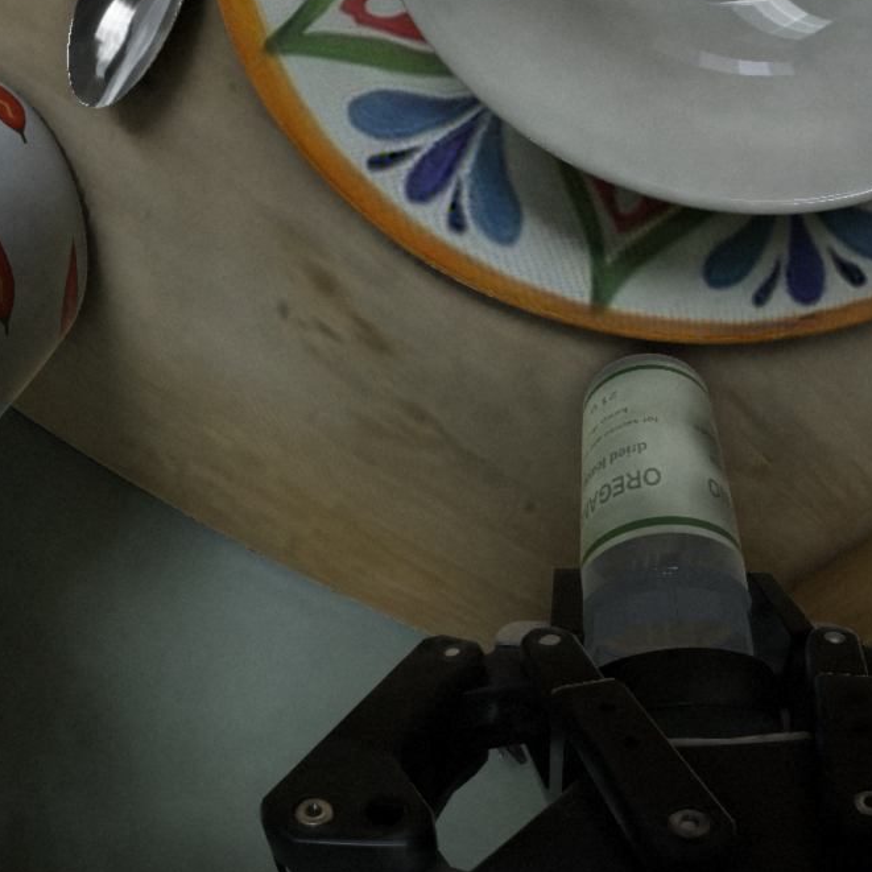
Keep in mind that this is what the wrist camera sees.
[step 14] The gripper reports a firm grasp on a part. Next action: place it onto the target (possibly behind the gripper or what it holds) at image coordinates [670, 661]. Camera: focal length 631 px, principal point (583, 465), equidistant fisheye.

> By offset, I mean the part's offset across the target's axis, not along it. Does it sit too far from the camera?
No.
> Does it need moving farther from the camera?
Yes.
